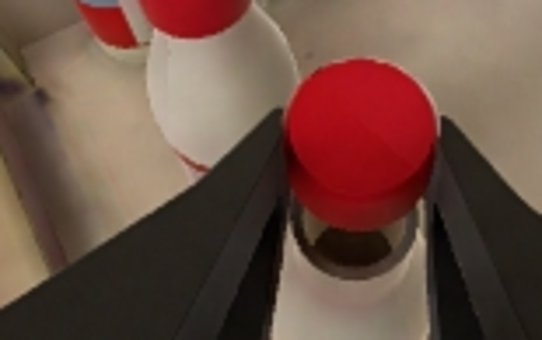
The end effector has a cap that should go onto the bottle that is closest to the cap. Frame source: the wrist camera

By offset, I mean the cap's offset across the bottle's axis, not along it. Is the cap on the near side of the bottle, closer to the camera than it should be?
No

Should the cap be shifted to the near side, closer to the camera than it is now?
Yes
